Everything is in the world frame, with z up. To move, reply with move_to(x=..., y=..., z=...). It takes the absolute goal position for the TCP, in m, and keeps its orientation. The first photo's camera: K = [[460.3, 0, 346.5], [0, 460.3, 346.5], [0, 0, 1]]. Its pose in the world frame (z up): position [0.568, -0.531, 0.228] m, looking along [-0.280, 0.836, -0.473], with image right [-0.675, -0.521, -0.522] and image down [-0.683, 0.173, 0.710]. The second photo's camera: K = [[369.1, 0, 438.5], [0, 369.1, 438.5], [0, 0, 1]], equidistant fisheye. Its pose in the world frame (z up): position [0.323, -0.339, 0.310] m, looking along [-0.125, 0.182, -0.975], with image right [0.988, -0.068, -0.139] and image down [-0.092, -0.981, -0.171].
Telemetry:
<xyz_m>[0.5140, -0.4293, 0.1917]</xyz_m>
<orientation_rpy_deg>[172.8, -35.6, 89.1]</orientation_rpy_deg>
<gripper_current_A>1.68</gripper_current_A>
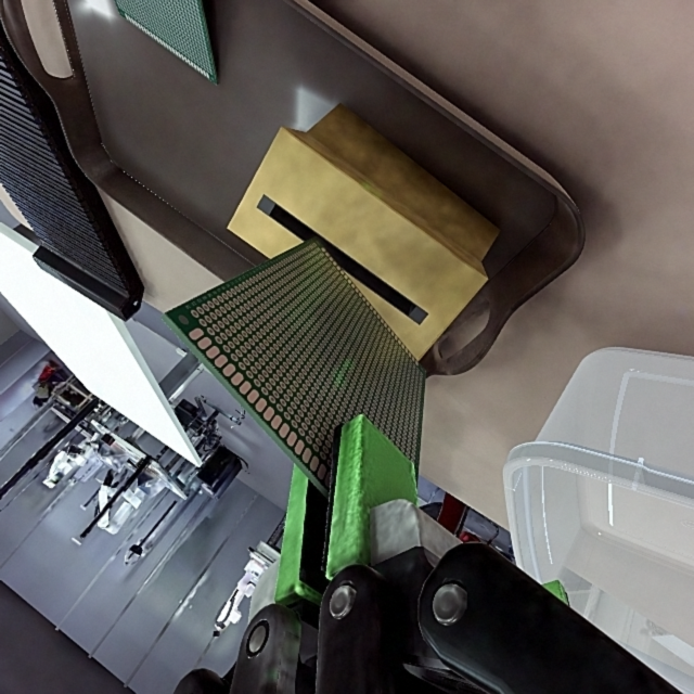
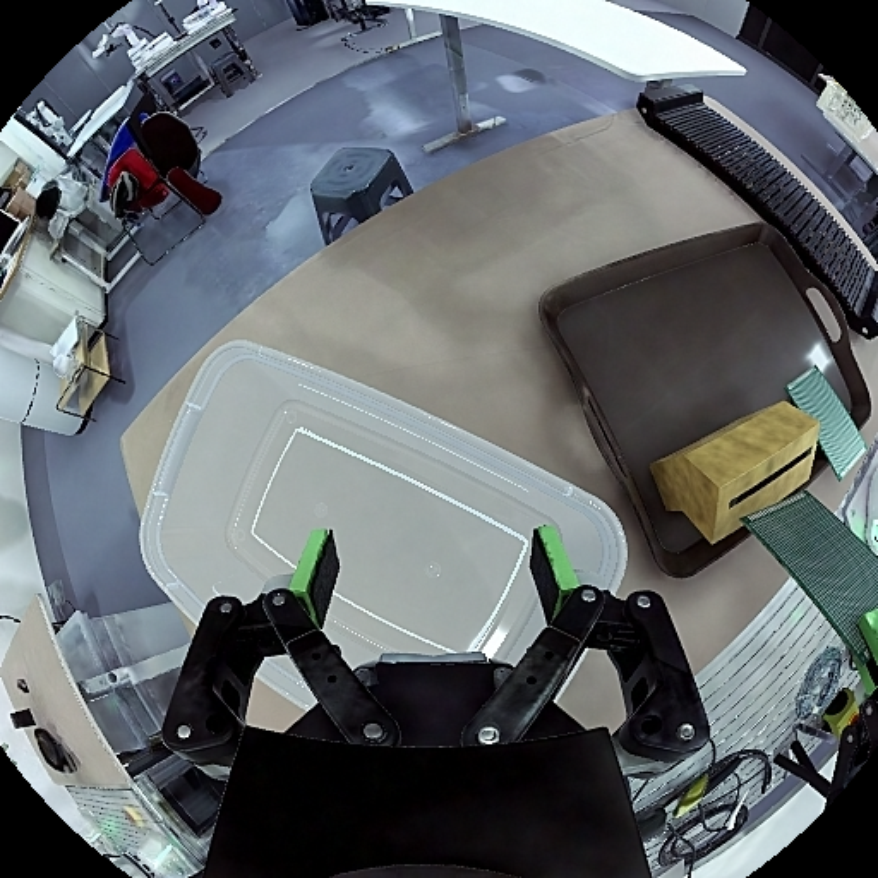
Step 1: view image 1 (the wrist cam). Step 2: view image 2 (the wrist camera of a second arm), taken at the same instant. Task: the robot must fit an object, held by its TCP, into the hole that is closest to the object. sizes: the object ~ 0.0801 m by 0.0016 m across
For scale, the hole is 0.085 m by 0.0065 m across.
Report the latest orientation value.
[172.8, -35.6, 89.1]

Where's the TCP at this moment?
[0.5140, -0.4293, 0.1917]
